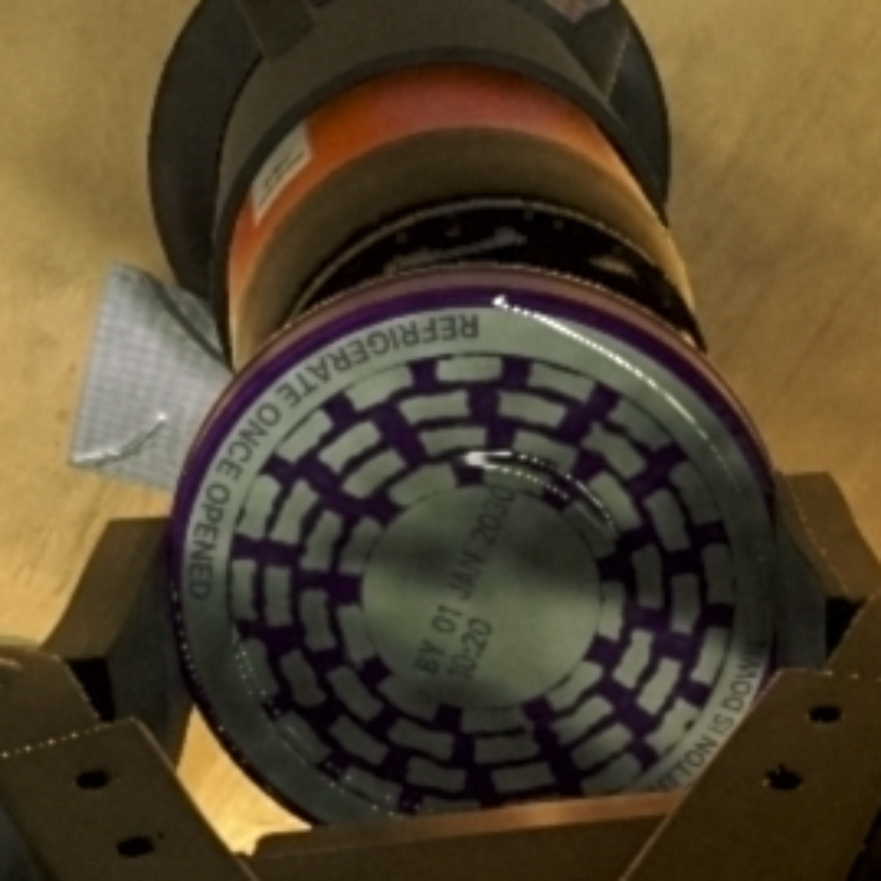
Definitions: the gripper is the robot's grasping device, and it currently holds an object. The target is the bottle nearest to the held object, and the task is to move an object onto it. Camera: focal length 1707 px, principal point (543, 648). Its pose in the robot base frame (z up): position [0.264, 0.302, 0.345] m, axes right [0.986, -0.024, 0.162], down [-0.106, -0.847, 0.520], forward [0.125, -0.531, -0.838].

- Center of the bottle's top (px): (501, 458)
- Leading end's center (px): (480, 573)
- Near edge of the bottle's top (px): (441, 252)
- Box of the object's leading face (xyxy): [168, 264, 786, 842]
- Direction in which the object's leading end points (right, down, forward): [-0.04, -0.40, 0.92]
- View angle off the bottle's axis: 27°
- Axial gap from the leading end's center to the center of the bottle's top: 49.0 mm
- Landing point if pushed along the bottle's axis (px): (432, 395)
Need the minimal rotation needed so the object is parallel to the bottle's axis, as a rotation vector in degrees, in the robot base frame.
[9, 6, 0]
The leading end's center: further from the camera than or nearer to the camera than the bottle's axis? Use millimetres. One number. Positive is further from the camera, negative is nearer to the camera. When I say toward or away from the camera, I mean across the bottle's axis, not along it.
-11.9
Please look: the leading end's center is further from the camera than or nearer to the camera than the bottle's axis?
Nearer
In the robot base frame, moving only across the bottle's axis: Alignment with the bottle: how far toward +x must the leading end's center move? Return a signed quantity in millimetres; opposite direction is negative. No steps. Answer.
9.0
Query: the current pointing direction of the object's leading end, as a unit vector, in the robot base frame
[0.11, -0.15, -0.98]
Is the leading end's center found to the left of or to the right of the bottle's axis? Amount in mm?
6.5 mm left
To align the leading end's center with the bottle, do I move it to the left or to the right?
Right
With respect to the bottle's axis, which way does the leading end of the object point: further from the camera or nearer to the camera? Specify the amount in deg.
10° further
